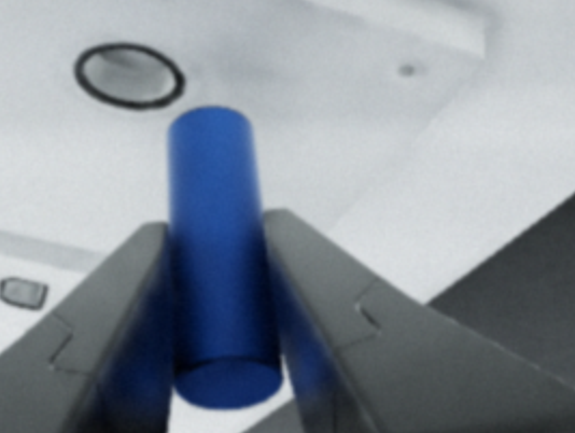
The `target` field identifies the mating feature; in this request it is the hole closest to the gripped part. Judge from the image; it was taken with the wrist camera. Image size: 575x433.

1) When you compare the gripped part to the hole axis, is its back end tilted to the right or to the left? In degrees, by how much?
Right, 8°

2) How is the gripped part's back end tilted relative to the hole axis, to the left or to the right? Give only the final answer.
Right

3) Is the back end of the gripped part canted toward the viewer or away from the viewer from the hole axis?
Toward
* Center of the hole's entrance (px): [128, 78]
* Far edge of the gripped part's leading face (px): [204, 166]
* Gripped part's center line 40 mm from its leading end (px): [225, 332]
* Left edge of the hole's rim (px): [82, 70]
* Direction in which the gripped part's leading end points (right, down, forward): [-0.07, -0.79, 0.61]

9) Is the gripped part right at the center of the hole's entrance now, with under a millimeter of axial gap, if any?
No
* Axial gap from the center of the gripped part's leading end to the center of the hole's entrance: 10.9 mm
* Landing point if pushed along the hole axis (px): [216, 86]
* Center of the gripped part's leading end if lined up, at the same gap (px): [119, 127]
